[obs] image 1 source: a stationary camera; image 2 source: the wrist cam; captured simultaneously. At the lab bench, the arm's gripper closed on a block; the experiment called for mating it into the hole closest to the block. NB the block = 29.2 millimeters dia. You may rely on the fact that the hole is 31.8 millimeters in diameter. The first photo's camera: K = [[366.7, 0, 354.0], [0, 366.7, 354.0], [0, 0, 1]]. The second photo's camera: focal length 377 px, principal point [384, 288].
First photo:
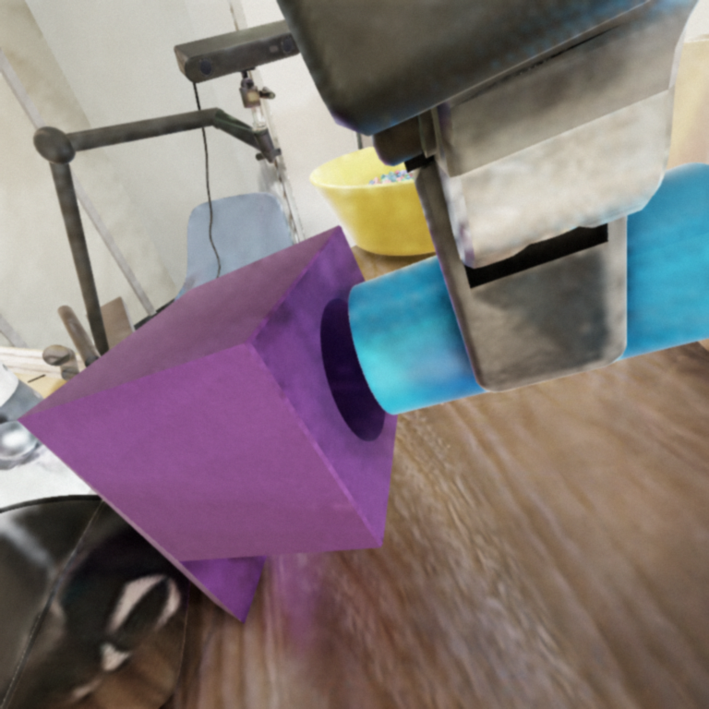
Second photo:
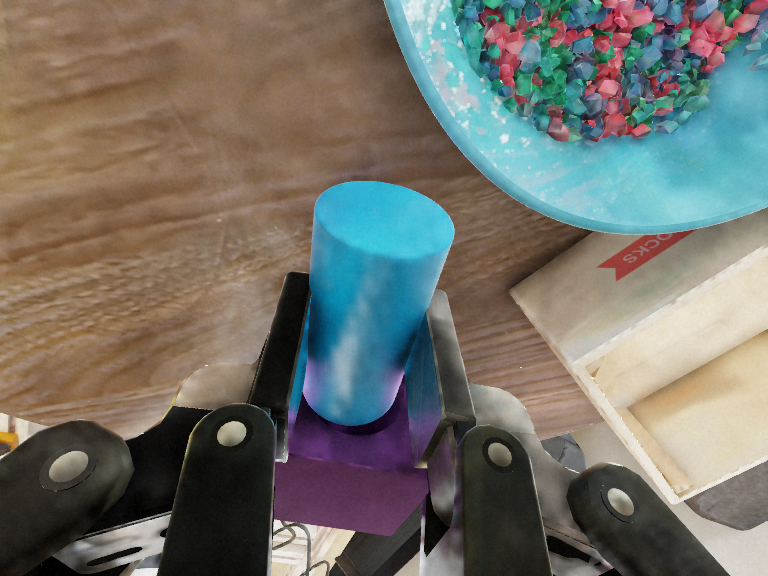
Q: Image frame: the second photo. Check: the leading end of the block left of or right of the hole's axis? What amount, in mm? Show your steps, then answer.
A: Leading end at [349, 382], hole at [356, 387]
Gap along the axis ≈ 4.5 mm
Pushed straight in, it lands at [347, 390]
Its miss has a component of 7.7 px left
Scale that way ≈ 3.15 px/mm
Offset = 7.7 / 3.15 = 2.4 mm
Answer: 2.4 mm left
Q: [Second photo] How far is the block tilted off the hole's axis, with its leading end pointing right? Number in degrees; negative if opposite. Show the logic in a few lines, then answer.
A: Leading end at [349, 382]
50 mm back along its center line: [378, 251]
If it were straight, that would be at [392, 256]
The difference has a component of 15.0 px left
At about 4.51 px/mm, that's 15.0 / 4.51 = 3.3 mm
Its tail end leans asin(3.3 / 50) = 4° that way, so its leading end points right
Answer: 4
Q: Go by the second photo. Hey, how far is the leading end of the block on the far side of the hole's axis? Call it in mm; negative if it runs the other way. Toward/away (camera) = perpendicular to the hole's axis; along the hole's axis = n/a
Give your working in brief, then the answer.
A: The second photo: leading end at [349, 382], hole at [356, 387]
The first photo: leading end at [375, 349], hole at [357, 368]
Let g be the gap along the axis, d the offset away from the second photo's camera, and s the offset to the right in the second photo
s ≈ -2.5 mm
In the second photo it looks 0.7 mm out along the axis: 0.57 g + 0.82 d + 0.01 s = 0.7
In the first photo it looks 4.7 mm out along the axis: 0.93 g + 0.13 d - 0.34 s = 4.7
Solving: g = 4.4 mm, d = -2.2 mm
Answer: -2.2
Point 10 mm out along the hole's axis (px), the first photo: [400, 356]
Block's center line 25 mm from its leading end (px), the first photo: [492, 314]
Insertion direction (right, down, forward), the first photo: [-0.90, 0.25, 0.36]
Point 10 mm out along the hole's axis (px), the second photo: [363, 369]
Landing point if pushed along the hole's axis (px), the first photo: [356, 355]
